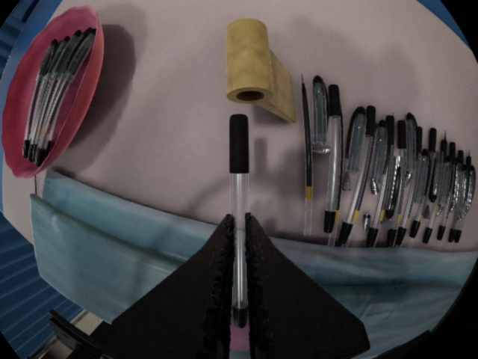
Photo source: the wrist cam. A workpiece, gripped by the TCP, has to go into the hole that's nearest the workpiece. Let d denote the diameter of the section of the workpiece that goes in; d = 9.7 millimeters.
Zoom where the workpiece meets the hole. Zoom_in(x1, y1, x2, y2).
zoom_in(170, 60, 290, 180)
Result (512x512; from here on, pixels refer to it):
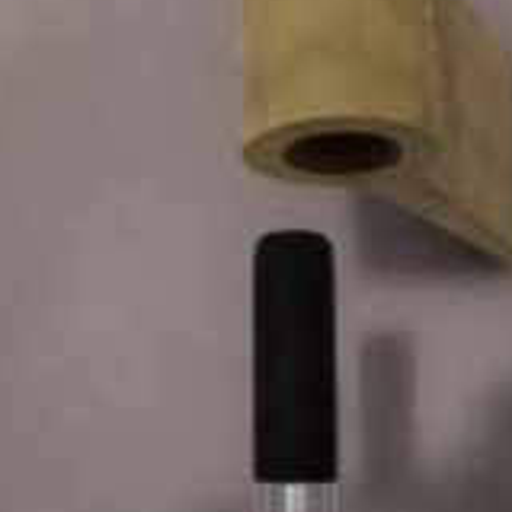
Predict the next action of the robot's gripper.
Move the workpiece 6.0 mm right and 2.3 mm closer to the camera. Then guide it straight in.
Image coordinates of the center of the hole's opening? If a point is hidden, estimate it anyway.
(341, 154)
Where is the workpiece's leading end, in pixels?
(293, 238)
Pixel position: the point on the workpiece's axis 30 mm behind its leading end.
(295, 495)
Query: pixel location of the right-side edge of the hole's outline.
(403, 153)
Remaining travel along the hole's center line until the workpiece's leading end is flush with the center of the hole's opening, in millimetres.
9.5 mm
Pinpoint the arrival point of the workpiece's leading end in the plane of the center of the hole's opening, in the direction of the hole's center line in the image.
(291, 163)
